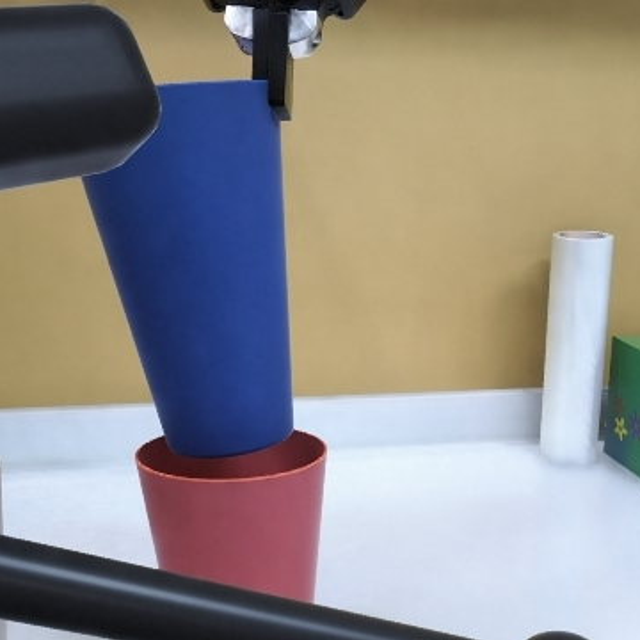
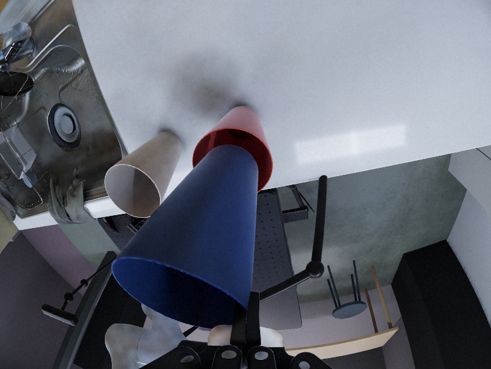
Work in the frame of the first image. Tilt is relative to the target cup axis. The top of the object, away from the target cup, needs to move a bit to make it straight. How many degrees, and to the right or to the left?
6° to the right
